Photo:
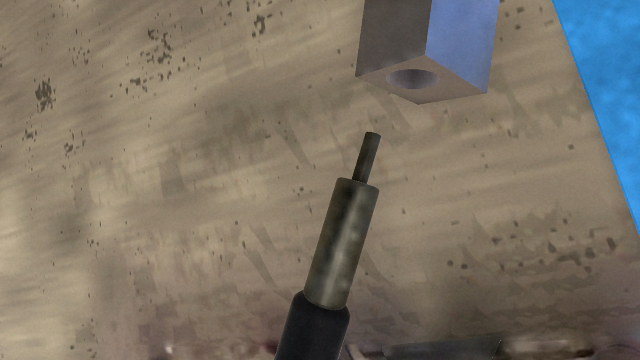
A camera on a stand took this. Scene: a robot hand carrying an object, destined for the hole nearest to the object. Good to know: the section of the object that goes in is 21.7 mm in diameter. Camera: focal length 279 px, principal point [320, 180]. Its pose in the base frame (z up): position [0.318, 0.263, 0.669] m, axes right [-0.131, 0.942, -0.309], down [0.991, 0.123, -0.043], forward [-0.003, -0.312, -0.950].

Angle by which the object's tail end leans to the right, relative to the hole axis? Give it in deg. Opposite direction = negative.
-9.0
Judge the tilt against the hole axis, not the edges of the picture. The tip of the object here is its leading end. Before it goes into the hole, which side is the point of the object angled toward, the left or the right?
It's angled toward the right.
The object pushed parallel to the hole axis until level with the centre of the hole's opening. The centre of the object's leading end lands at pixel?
[380, 83]
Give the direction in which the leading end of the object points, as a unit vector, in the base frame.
[-0.99, 0.15, -0.07]
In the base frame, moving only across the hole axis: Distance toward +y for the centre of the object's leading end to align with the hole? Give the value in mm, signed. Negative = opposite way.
+15
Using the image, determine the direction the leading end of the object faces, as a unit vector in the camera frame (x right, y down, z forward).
[0.29, -0.96, 0.02]
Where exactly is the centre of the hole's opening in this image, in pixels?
[412, 79]
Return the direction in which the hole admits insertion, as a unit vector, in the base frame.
[-1.00, 0.00, 0.00]
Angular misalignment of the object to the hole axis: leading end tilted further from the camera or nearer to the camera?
further
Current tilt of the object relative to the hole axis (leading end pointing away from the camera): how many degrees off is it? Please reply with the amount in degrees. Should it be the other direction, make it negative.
+2.9
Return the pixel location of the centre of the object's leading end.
[373, 134]
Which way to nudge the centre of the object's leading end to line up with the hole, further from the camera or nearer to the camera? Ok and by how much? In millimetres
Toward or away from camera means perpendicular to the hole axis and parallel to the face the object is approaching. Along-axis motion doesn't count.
7 mm nearer
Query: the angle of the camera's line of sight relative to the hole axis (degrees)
68.9
